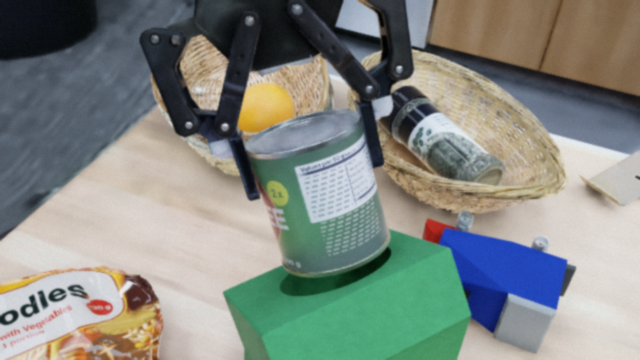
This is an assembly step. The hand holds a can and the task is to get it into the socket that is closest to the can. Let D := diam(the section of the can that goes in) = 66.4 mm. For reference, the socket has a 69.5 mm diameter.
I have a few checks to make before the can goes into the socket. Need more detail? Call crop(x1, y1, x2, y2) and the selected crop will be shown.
crop(210, 90, 480, 360)
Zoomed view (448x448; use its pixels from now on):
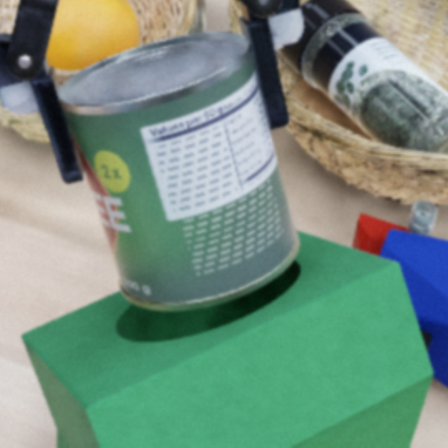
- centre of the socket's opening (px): [207, 296]
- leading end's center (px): [209, 262]
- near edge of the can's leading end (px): [223, 303]
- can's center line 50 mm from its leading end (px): [172, 135]
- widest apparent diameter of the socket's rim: 194 px
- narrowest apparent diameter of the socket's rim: 61 px
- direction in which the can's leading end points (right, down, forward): [0.26, 0.91, 0.33]
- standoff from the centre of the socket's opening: 11 mm
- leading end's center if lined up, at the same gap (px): [198, 269]
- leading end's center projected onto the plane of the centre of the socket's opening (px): [218, 289]
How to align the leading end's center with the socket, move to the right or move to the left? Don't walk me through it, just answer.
left
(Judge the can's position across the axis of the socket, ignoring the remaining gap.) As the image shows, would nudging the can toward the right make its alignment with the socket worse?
Yes
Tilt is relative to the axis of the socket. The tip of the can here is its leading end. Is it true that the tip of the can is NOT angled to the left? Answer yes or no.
no
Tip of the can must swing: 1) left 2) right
2
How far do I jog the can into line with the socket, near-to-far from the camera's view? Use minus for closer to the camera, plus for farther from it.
-3 mm
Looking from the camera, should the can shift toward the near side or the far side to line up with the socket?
Near side
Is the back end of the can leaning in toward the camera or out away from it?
toward
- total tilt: 9 degrees
